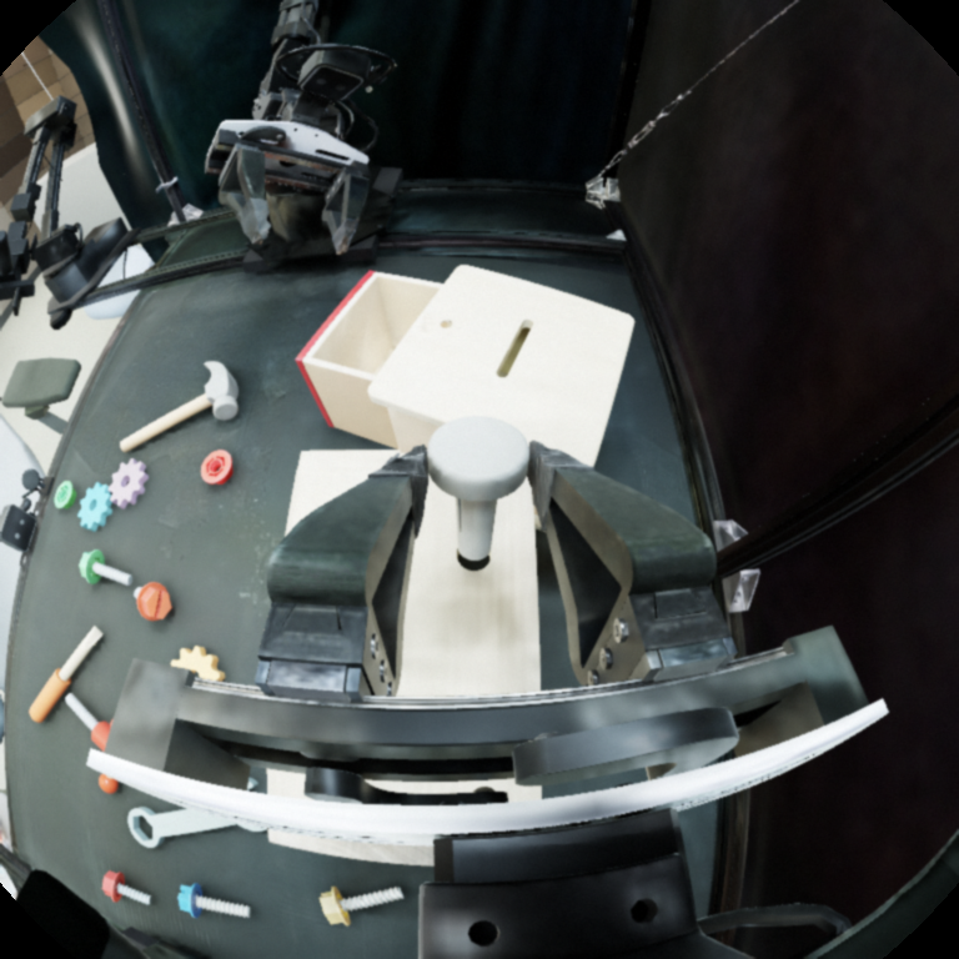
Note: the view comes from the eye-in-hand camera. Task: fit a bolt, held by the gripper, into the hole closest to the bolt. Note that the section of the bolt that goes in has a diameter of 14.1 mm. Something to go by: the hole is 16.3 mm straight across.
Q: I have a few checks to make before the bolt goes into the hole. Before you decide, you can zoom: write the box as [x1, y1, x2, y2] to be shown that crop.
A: [360, 410, 560, 610]
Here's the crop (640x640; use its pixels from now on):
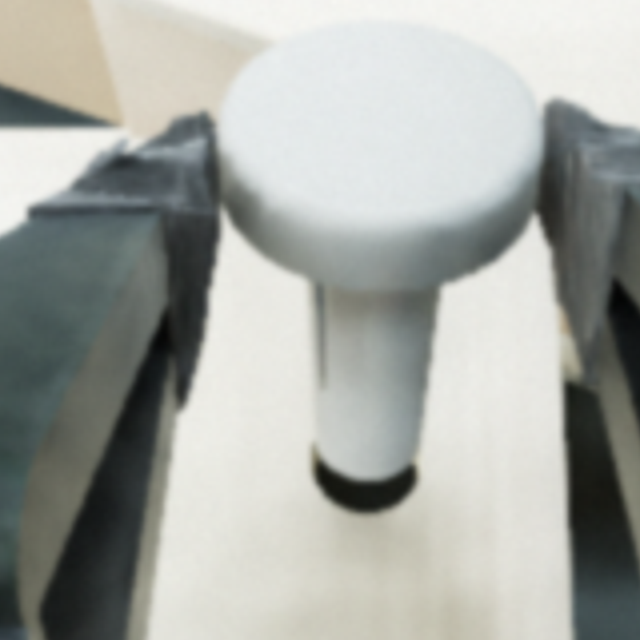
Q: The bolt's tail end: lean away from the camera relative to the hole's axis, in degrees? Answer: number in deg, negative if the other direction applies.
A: 20
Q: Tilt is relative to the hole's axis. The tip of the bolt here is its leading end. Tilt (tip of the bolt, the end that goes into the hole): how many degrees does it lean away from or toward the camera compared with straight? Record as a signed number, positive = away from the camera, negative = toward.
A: -20°
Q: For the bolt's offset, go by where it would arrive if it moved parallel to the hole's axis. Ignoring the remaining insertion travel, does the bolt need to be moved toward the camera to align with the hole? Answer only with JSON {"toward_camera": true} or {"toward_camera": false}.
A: {"toward_camera": false}
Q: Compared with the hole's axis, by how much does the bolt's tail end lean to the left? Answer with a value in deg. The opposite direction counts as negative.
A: -1
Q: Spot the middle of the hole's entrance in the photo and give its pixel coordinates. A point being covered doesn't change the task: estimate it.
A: (366, 459)
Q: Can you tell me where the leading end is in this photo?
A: (367, 439)
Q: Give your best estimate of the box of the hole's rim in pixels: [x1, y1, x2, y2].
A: [310, 407, 421, 513]
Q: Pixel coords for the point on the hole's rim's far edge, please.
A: (367, 407)
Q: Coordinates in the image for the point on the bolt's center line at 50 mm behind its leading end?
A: (380, 150)
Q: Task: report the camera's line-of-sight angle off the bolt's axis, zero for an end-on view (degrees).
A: 37 degrees
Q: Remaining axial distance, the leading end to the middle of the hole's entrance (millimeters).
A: 23.5 mm
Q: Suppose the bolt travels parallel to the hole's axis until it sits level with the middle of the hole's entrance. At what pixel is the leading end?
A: (366, 485)
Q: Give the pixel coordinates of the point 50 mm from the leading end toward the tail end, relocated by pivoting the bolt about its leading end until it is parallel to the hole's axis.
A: (371, 291)
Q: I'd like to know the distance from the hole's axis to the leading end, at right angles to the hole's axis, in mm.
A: 4.0 mm
